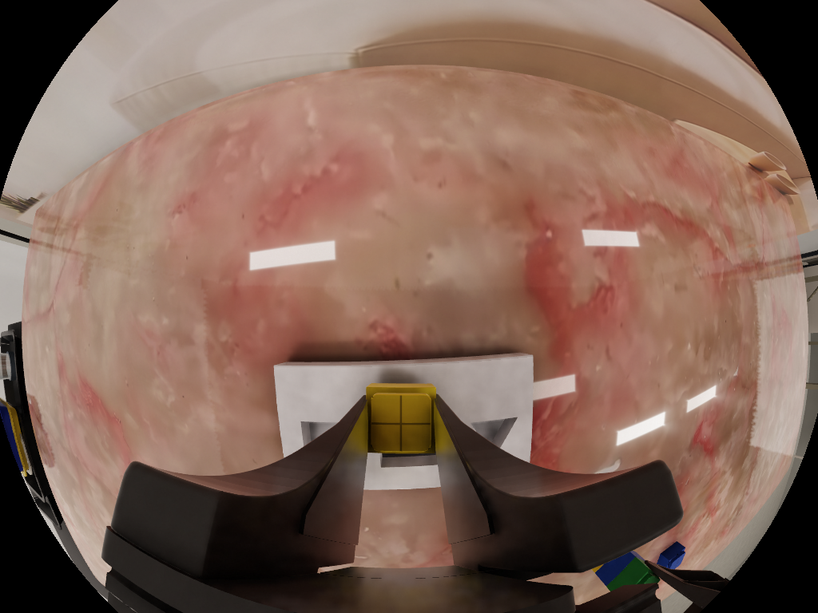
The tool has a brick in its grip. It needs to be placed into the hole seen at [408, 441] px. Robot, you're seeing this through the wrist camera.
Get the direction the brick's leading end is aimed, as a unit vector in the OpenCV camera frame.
[-0.02, 0.17, 0.99]

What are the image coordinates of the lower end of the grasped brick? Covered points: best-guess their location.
x=401, y=413

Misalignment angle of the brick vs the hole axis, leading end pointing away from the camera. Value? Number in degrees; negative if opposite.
5

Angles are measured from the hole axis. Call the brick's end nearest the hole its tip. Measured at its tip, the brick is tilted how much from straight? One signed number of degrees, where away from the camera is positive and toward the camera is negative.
+5°

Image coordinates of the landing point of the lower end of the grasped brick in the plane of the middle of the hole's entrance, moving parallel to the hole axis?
x=401, y=409

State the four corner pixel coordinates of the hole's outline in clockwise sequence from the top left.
x=377, y=414, x=437, y=411, x=438, y=464, x=380, y=467

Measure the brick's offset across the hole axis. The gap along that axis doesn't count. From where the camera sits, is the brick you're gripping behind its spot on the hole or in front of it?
In front

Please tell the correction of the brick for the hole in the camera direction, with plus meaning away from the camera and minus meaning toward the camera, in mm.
+19.4 mm
